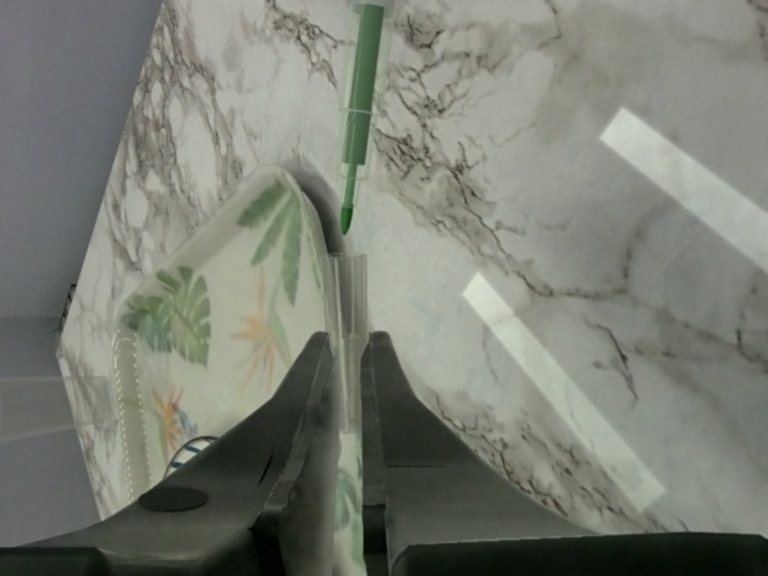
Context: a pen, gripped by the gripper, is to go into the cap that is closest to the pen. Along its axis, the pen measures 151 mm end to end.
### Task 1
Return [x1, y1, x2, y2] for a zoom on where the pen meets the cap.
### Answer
[280, 150, 430, 300]
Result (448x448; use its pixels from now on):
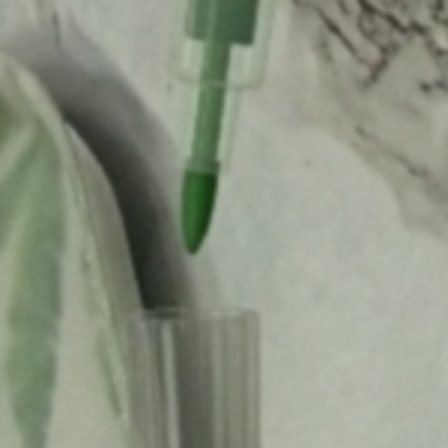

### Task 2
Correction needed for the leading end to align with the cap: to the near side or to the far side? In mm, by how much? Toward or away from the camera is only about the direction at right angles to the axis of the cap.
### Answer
Can't tell exactly from this view: somewhere between 8.0 mm to the near side and 4.0 mm to the far side. A closer look or another angle would help.

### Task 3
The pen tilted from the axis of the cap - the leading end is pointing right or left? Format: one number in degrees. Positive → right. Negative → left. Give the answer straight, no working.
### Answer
-8.8

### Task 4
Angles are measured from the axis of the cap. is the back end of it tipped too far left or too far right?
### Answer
right

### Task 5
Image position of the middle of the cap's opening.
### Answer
(191, 314)

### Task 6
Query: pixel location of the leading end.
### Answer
(191, 255)

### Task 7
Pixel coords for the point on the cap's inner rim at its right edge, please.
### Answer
(247, 312)

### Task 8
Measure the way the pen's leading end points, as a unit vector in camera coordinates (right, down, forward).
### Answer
[-0.13, 0.98, 0.13]

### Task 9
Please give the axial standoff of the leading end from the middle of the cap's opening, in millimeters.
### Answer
4.6 mm

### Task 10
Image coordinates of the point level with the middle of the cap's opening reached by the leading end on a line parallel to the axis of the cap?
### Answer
(193, 316)

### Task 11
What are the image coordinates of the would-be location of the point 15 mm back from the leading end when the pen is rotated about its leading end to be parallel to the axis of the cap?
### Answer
(185, 52)

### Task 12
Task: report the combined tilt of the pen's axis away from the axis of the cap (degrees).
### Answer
8.9°
